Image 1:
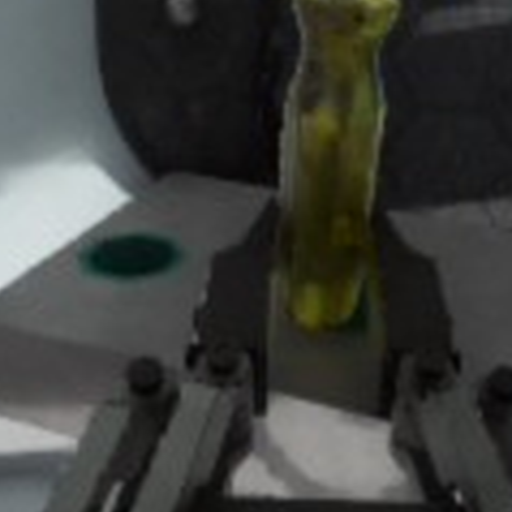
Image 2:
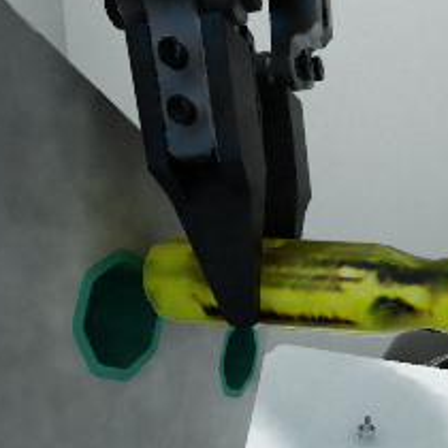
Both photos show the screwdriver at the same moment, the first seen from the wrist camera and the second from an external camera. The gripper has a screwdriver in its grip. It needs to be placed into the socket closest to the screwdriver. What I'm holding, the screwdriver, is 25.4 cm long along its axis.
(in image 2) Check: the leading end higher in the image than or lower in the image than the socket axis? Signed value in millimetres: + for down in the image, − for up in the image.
-11.2
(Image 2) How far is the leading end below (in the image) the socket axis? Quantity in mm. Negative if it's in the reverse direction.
-11.2
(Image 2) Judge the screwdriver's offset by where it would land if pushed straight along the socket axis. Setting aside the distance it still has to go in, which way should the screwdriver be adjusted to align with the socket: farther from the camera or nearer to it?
Nearer
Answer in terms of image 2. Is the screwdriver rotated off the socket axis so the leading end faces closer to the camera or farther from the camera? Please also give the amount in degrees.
farther, 1°
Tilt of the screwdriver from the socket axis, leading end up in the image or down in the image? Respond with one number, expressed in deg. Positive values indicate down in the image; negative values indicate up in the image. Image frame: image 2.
4
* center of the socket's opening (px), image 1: (348, 301)
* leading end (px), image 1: (315, 310)
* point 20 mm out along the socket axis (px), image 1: (354, 238)
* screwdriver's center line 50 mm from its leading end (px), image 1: (329, 139)
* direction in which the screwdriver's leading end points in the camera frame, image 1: [-0.07, 0.90, 0.43]
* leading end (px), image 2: (160, 278)
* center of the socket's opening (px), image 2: (124, 316)
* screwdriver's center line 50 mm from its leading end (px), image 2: (345, 292)
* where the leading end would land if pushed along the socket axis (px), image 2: (151, 276)
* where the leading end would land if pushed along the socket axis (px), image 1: (314, 319)
